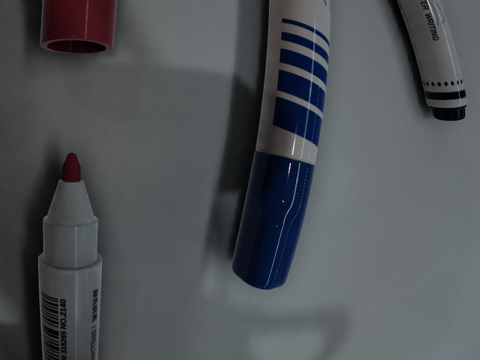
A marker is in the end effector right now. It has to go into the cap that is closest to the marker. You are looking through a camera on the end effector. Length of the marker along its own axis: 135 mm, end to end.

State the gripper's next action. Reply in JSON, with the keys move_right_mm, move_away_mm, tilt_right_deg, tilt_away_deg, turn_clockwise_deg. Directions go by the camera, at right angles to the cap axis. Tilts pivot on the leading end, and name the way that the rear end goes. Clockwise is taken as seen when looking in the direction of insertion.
{"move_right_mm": -0.3, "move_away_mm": 1.8, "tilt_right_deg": -1, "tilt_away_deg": 0, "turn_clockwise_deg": 0}
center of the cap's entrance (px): (76, 47)
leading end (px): (71, 152)
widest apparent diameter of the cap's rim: 59 px
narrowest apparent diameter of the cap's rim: 13 px
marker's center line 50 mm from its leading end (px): (69, 350)
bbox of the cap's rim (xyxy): [46, 40, 105, 53]
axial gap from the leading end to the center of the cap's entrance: 0.0230 m
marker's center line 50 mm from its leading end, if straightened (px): (66, 349)
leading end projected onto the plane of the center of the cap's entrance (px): (78, 45)
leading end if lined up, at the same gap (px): (70, 151)
